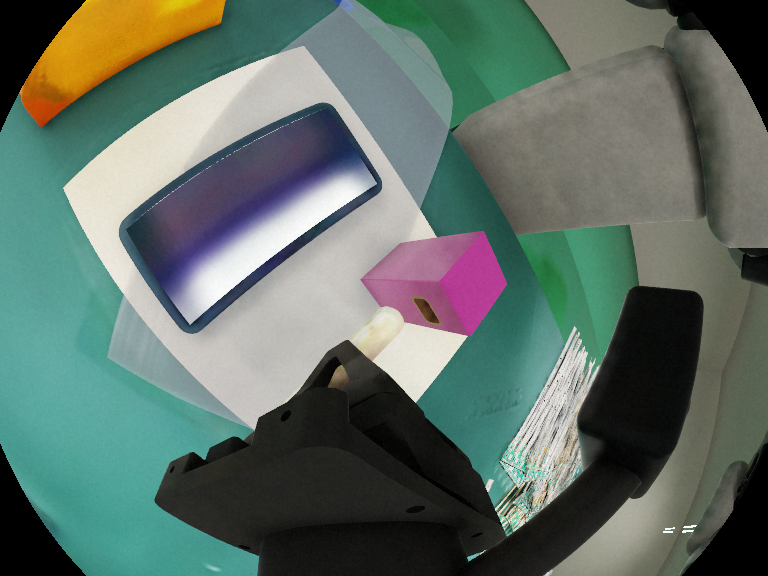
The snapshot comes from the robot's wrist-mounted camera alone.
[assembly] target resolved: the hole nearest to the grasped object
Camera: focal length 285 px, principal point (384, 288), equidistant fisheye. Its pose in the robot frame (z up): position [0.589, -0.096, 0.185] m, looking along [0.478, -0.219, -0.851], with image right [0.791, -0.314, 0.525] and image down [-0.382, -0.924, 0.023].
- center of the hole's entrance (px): (426, 311)
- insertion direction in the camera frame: [0.66, -0.64, 0.39]
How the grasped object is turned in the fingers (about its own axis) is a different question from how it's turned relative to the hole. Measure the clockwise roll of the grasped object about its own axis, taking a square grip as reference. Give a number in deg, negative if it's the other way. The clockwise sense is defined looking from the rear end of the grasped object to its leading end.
7
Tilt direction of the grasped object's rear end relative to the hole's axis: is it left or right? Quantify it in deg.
left, 1°
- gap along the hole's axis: 13.0 mm
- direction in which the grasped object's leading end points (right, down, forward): [0.68, -0.65, 0.32]
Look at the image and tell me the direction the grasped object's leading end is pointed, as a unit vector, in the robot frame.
[0.95, 0.32, 0.07]
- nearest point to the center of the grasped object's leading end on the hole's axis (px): (412, 326)
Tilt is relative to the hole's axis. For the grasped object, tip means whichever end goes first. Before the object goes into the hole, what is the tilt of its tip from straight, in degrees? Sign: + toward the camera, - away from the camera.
+4°
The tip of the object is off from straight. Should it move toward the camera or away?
away
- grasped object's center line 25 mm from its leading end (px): (366, 344)
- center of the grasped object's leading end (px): (397, 312)
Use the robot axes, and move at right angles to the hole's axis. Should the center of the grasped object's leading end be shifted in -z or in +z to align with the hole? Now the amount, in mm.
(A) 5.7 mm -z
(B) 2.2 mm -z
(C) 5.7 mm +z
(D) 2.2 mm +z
C
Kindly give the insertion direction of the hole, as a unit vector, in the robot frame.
[0.95, 0.30, 0.00]
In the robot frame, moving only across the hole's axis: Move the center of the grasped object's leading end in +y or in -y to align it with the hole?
-y
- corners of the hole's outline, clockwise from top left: (412, 298), (425, 299), (441, 324), (427, 321)
